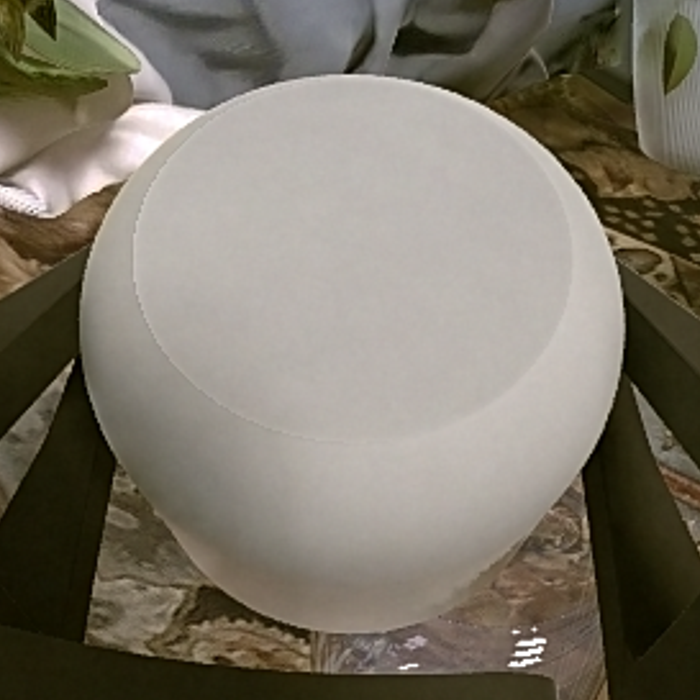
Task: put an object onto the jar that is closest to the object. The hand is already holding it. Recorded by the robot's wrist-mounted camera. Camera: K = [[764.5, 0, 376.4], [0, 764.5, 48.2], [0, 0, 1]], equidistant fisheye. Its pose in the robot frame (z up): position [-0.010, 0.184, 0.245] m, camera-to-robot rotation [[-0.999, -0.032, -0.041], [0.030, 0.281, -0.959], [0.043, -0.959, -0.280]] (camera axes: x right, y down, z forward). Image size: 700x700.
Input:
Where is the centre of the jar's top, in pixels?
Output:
[492, 511]

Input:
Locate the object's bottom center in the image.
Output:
[350, 441]

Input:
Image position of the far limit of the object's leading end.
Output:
[382, 280]

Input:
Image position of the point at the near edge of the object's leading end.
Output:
[310, 630]

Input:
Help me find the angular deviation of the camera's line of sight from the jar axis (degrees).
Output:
40 degrees

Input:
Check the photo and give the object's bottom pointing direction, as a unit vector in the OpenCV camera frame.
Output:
[-0.03, 0.75, 0.66]

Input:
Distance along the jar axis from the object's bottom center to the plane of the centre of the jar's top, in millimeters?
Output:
18.0 mm

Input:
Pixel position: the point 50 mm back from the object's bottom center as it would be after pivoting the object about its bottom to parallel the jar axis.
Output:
[359, 198]

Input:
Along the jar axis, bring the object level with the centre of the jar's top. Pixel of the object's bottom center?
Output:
[348, 503]

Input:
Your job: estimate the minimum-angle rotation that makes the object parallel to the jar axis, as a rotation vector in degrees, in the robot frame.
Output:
[25, -1, 0]

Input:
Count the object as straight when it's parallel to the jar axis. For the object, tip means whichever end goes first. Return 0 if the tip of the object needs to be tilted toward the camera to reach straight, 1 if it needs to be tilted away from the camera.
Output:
0

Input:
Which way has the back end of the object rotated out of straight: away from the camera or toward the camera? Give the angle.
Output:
Toward the camera, 25°

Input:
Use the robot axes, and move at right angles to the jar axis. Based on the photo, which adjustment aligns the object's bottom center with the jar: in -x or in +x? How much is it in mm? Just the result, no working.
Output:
-x, 27.6 mm

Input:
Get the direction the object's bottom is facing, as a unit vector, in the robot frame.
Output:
[-0.02, -0.42, -0.91]
